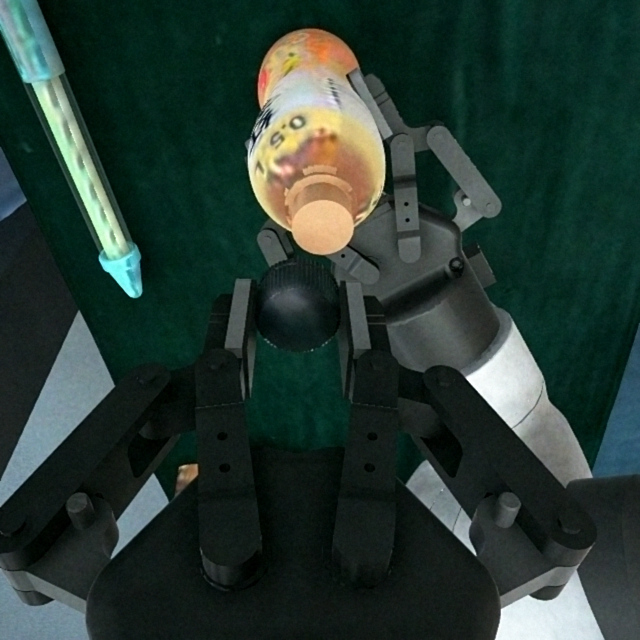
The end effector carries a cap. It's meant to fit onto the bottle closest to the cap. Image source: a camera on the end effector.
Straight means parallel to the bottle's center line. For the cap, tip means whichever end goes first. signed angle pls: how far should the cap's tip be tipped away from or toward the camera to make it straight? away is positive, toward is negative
-4°
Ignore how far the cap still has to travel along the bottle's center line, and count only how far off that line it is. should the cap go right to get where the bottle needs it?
yes
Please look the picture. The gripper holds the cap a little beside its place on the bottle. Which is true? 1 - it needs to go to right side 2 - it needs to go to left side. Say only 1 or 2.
1
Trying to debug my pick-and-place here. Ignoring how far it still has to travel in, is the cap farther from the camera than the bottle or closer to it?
Farther
